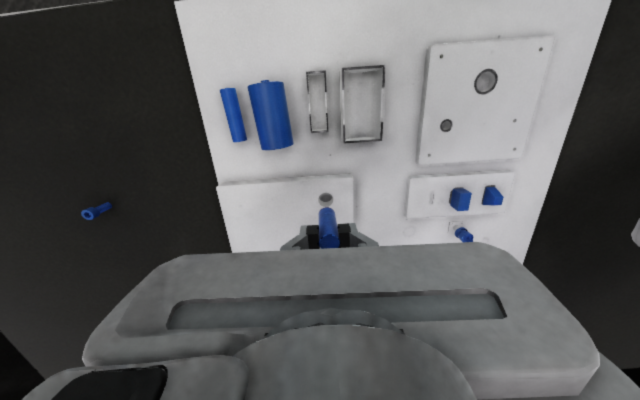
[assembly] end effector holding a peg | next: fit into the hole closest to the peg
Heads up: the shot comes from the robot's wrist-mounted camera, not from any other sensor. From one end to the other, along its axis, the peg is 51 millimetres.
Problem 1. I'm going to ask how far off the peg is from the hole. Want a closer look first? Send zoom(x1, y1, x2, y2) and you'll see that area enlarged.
zoom(260, 180, 360, 280)
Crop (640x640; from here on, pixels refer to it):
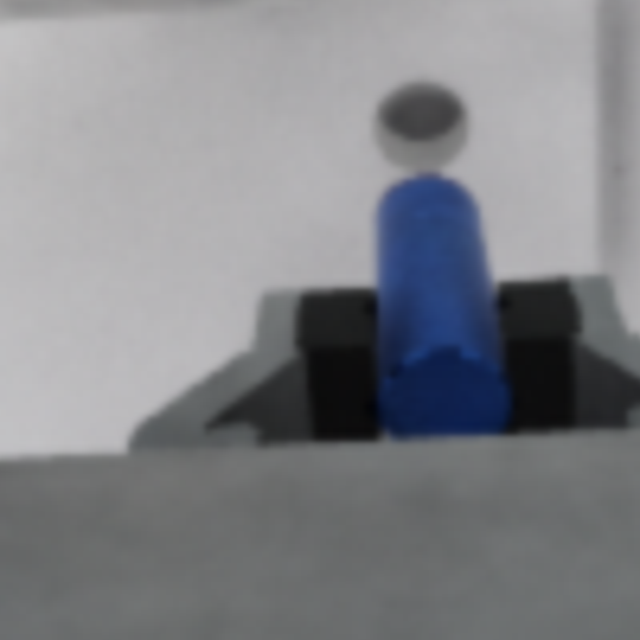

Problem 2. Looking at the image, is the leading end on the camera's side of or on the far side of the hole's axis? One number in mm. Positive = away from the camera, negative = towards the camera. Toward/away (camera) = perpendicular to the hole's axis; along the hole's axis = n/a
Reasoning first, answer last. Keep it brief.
Leading end at [427, 220], hole at [421, 127]
Gap along the axis ≈ 41.3 mm
Pushed straight in, it lands at [418, 117]
Its miss has a component of 10.8 px towards the camera
Scale that way ≈ 5.26 px/mm
Offset = 10.8 / 5.26 = 2.1 mm
Answer: -2.1

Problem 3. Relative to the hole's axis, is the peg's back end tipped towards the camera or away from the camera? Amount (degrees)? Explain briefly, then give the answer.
Leading end at [427, 220]
50 mm back along its center line: [444, 403]
If it were straight, that would be at [442, 407]
The difference has a component of 3.2 px towards the camera
At about 7.21 px/mm, that's 3.2 / 7.21 = 0.4 mm
Its back end leans asin(0.4 / 50) = 0° that way
Answer: 0 deg

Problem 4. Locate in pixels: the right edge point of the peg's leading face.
[481, 216]

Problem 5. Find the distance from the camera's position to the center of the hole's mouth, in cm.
25.8 cm

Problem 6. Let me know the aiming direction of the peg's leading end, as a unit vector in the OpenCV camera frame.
[-0.01, -0.37, 0.93]

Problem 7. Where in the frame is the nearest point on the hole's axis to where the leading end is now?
[430, 232]
